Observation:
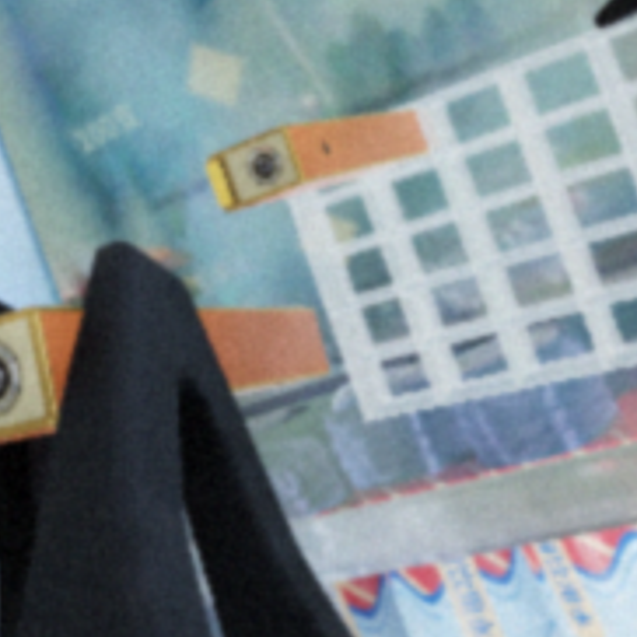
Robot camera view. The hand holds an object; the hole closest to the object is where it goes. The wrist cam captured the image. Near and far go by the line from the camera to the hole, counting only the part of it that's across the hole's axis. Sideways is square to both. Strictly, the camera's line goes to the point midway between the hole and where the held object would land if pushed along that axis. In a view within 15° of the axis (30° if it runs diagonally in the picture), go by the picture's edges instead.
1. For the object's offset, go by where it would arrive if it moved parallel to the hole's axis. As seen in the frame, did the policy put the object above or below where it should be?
Below
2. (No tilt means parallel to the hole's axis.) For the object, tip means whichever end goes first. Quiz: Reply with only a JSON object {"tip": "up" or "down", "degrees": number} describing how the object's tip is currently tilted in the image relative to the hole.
{"tip": "down", "degrees": 8}
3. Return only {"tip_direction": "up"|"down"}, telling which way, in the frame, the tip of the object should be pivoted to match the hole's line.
{"tip_direction": "up"}
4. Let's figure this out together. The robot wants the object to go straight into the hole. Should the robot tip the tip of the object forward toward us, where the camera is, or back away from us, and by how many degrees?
Forward toward us, 11 degrees.
